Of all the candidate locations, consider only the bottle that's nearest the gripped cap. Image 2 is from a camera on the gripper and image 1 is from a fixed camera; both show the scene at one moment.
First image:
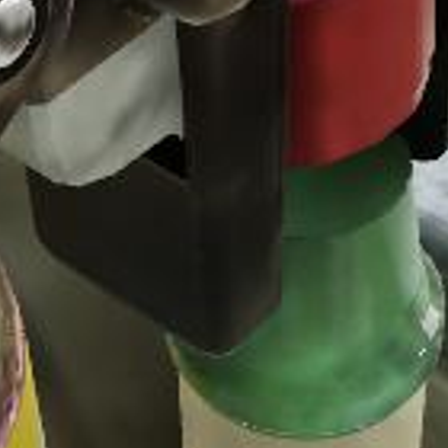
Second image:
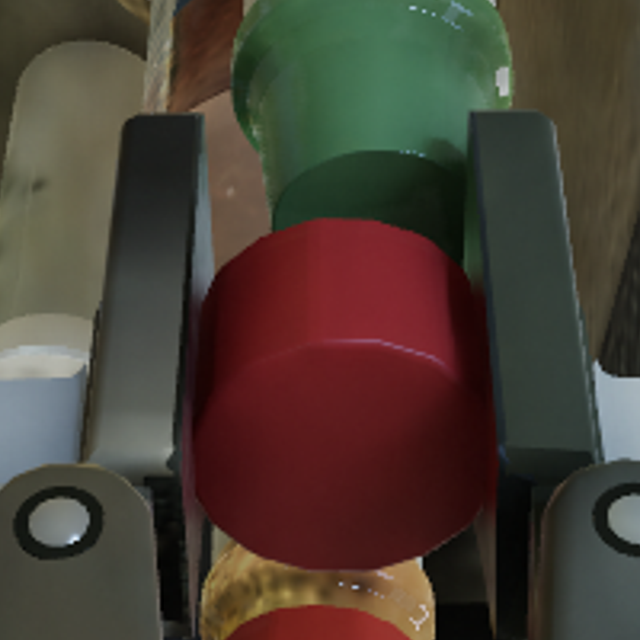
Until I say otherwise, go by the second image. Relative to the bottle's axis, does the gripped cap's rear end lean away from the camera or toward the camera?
toward

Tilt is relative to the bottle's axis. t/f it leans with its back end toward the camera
true

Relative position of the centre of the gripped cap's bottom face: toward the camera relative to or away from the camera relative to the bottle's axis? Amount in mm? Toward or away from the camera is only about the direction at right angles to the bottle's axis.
toward, 0.5 mm

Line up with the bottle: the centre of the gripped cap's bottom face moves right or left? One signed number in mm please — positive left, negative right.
-3.3

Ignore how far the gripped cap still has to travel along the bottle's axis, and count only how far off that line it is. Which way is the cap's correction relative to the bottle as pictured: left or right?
Right
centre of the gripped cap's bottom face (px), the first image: [275, 73]
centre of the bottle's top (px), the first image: [303, 161]
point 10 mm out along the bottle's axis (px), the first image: [305, 74]
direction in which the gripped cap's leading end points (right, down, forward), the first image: [0.24, 0.70, 0.67]
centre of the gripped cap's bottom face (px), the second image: [339, 333]
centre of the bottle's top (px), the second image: [376, 228]
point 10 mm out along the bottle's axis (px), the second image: [380, 314]
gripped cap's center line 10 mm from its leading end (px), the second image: [341, 420]
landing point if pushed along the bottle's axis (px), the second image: [336, 225]
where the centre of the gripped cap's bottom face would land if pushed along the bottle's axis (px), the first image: [274, 182]

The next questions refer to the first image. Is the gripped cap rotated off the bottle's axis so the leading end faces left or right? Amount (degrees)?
right, 4°

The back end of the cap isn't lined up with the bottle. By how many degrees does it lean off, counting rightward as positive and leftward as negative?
-4°

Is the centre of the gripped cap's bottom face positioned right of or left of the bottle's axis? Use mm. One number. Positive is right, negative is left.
-2.3

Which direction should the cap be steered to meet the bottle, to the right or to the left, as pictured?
It should be steered to the right.
